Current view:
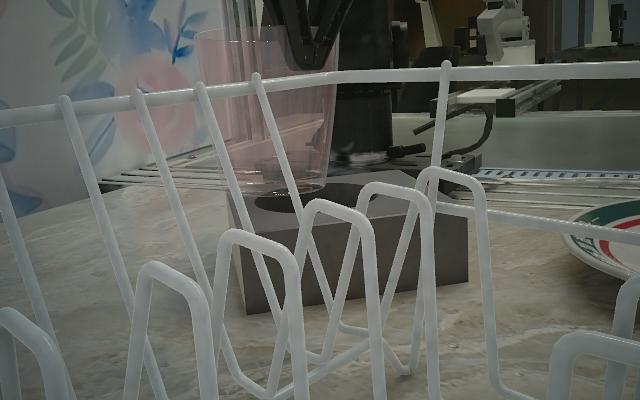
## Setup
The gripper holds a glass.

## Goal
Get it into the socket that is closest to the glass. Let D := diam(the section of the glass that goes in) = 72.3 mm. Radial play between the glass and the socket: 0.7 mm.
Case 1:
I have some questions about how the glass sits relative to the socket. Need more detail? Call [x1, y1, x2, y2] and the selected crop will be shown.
[150, 0, 480, 330]
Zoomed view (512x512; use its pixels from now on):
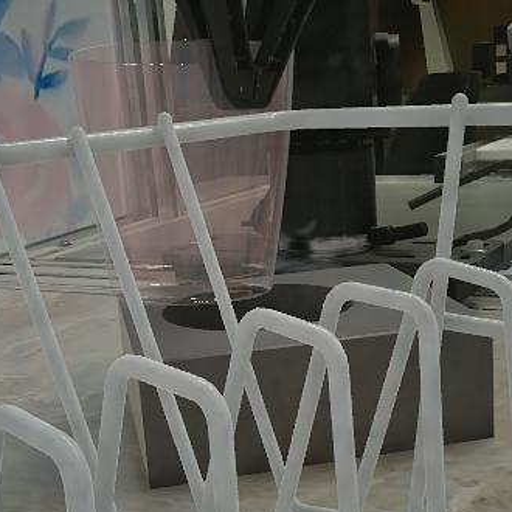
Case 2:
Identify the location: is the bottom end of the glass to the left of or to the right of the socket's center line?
left
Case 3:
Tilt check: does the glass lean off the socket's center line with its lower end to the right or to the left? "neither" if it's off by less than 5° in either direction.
neither
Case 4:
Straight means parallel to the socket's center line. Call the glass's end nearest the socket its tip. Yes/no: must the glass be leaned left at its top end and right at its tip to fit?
yes
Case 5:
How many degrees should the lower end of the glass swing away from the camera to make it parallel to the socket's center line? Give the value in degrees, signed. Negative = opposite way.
+4.7
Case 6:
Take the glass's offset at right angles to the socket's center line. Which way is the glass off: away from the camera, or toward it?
away
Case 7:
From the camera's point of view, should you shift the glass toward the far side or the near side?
The near side
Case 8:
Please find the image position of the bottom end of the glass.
(193, 294)
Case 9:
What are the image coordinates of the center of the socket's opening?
(258, 305)
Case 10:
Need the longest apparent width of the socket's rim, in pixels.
194 px
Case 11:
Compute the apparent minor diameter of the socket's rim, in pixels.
45 px
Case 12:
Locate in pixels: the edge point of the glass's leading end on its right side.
(271, 290)
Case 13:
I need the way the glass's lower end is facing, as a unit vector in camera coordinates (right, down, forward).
[0.04, 0.99, 0.16]
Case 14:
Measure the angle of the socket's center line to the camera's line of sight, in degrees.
76.6°
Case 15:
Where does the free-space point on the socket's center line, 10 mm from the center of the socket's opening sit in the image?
(256, 279)
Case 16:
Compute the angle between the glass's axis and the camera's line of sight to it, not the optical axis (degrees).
82.2°
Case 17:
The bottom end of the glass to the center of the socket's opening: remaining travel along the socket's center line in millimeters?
4.5 mm
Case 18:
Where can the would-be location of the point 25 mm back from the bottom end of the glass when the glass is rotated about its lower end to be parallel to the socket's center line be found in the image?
(187, 230)
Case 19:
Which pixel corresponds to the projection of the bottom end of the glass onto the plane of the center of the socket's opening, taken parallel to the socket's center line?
(194, 305)
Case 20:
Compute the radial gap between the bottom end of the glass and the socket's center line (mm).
25.9 mm
